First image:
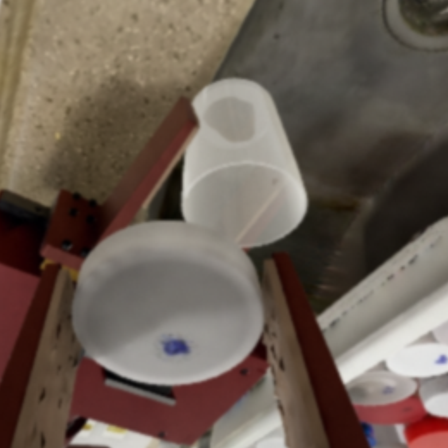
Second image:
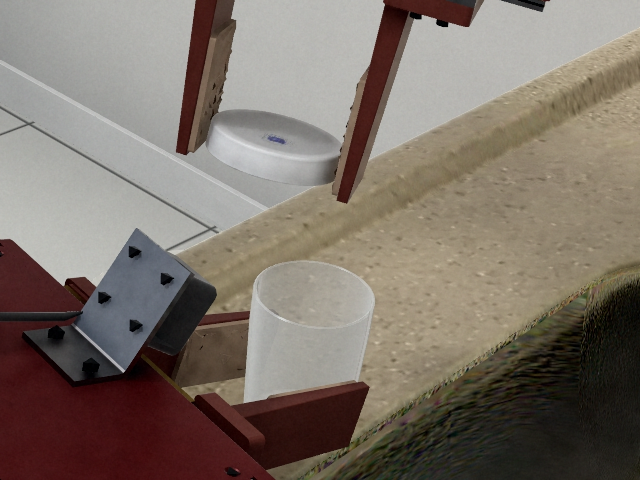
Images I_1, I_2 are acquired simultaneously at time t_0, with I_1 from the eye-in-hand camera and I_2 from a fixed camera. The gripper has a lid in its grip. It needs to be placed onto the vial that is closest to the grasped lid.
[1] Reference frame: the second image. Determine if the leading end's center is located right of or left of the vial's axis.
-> left
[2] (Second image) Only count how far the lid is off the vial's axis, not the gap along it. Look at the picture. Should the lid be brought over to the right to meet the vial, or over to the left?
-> right
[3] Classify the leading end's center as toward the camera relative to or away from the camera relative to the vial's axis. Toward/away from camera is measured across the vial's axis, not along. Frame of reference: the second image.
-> away
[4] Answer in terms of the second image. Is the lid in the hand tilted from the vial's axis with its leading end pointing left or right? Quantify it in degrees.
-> left, 7°
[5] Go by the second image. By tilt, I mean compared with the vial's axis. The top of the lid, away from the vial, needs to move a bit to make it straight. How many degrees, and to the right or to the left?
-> 7° to the left
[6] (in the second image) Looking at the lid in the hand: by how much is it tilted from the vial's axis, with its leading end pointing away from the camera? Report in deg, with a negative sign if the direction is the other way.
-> -11
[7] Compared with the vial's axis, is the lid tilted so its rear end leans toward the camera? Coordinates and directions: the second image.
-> no
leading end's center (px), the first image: [167, 293]
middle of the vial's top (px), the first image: [243, 209]
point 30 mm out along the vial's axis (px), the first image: [253, 293]
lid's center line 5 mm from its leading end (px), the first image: [167, 309]
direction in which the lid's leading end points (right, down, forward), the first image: [0.02, -0.43, 0.90]
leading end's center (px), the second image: [272, 159]
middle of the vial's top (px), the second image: [314, 292]
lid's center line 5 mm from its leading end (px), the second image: [275, 144]
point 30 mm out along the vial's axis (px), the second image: [325, 213]
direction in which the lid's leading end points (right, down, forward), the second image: [-0.24, 0.91, 0.35]
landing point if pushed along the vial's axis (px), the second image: [260, 258]
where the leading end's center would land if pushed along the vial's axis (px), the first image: [173, 183]
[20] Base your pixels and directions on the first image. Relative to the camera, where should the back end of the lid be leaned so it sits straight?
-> Away from the camera
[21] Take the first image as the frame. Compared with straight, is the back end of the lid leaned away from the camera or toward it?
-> Toward the camera
